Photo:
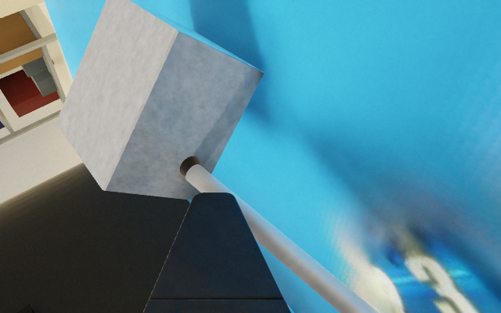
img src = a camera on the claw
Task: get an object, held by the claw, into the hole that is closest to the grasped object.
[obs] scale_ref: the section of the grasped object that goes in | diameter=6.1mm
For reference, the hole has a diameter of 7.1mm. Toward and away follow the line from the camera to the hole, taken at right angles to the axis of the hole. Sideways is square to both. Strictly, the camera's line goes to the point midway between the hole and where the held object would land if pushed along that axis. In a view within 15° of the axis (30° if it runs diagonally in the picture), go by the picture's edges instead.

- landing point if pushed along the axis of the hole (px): x=191, y=170
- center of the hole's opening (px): x=190, y=166
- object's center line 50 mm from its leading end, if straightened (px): x=305, y=285
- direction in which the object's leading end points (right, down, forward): [-0.72, -0.55, 0.43]
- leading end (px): x=192, y=171
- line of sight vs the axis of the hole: 46 degrees
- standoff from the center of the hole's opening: 0.8 mm
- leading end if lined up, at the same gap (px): x=191, y=167

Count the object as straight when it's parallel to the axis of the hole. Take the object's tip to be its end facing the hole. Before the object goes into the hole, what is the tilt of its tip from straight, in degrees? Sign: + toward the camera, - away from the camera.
+13°
